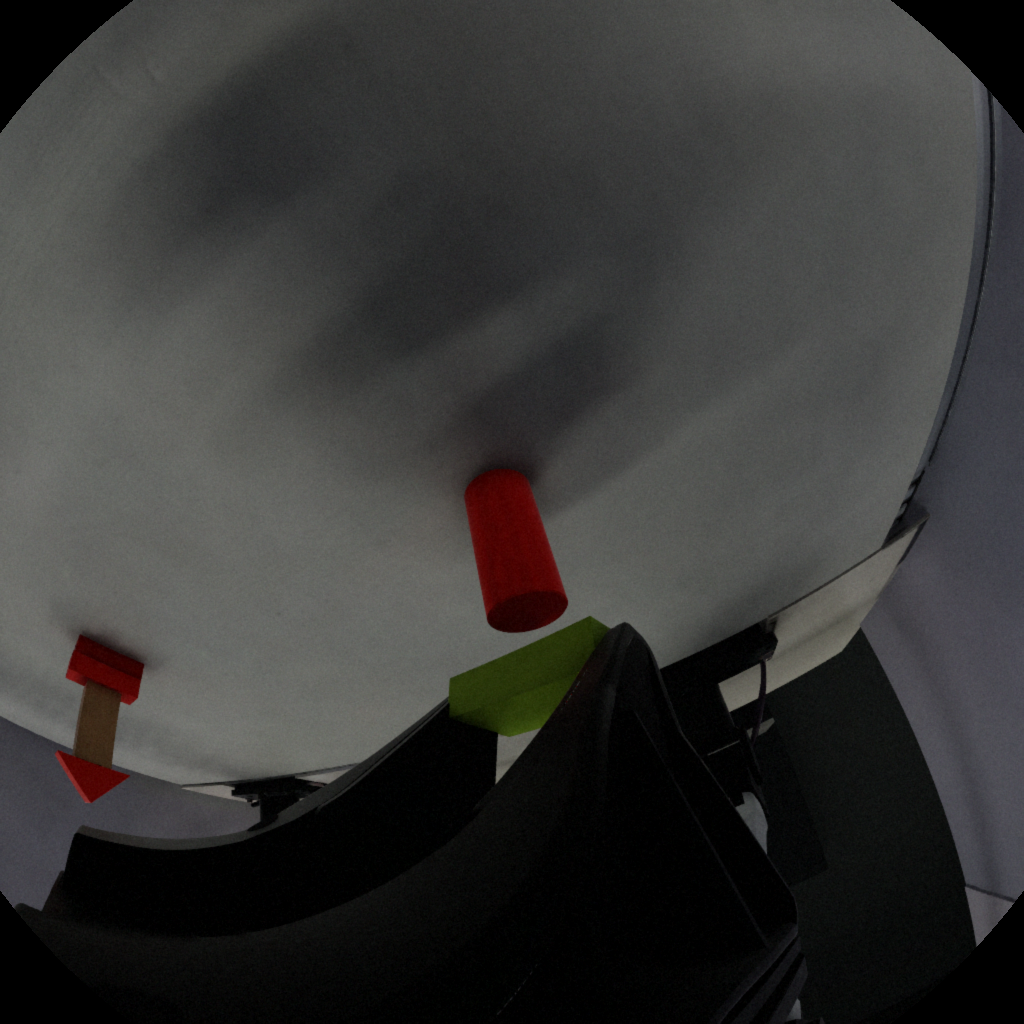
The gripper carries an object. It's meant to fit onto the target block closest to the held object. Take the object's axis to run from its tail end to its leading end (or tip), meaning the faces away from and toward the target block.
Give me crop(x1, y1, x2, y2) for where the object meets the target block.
crop(440, 540, 700, 800)
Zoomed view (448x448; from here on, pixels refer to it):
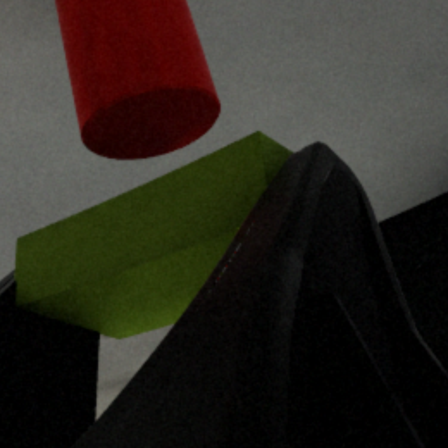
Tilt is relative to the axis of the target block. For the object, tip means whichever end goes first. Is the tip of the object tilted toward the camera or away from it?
away
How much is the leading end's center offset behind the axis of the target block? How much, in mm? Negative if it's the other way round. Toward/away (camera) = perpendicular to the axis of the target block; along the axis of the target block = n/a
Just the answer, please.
+2.0
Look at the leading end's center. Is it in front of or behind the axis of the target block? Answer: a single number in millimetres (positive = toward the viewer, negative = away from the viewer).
-2.0
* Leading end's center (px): x=176, y=217
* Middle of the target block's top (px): x=152, y=126
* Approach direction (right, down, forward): [-0.20, -0.72, 0.66]
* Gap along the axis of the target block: 16.4 mm
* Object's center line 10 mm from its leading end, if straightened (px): x=191, y=273
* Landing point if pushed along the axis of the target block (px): x=154, y=131
